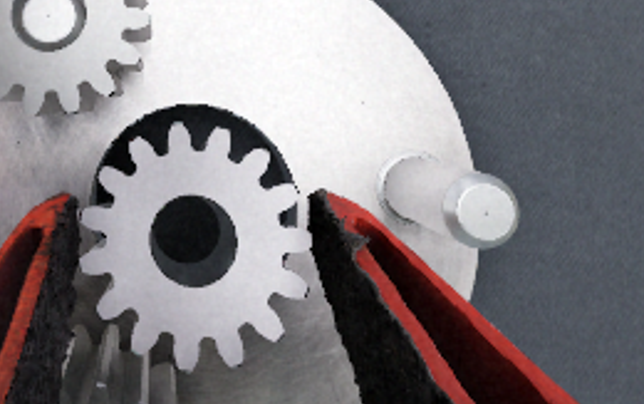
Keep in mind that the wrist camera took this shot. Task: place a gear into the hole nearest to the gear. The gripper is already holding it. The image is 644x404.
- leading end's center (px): (186, 228)
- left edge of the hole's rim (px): (90, 205)
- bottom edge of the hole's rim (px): (193, 313)
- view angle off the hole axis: 13°
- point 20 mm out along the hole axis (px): (200, 228)
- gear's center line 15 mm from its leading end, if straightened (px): (191, 248)
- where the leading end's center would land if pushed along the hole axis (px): (184, 219)
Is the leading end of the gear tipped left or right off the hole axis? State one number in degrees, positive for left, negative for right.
-1
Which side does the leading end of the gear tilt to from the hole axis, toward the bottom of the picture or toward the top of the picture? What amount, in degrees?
down, 10°
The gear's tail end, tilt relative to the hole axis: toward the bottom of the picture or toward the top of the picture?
up
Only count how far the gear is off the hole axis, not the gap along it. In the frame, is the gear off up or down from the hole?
down
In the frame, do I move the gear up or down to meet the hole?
up
